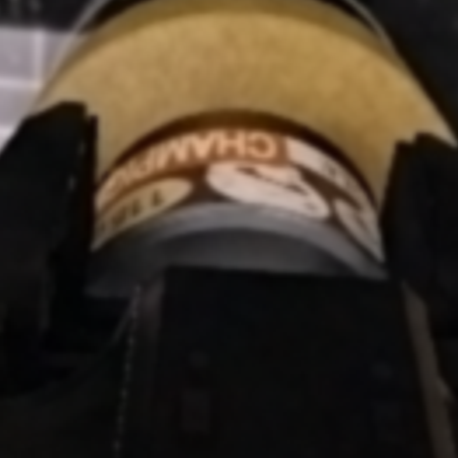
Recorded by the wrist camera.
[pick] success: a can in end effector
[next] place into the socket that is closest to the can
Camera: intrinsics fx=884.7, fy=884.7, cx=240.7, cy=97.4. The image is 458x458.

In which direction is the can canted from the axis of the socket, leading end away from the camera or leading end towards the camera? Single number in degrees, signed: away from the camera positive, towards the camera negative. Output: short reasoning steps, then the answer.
If it were straight, the can would be seen about 28° from end-on
It's seen about 36° from end-on
Its back end leans 36 - 28 = 8° away from the camera, so its leading end points towards the camera
So: -8

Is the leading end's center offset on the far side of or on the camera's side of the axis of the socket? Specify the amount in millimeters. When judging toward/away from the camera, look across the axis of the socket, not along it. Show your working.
Leading end at x=230, y=261, socket at x=233, y=252
Gap along the axis ≈ 5.8 mm
Pushed straight in, it lands at x=230, y=248
Its miss has a component of 3.7 px towards the camera
Scale that way ≈ 4.18 px/mm
Offset = 3.7 / 4.18 = 0.9 mm
So: 0.9 mm to the camera's side

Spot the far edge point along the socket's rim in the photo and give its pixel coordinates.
x=231, y=381

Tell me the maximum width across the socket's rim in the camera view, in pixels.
302

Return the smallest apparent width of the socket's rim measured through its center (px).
270

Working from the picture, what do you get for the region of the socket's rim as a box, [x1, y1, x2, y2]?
[82, 109, 384, 381]

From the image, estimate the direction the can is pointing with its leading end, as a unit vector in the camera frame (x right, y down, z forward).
[-0.02, -0.44, 0.90]
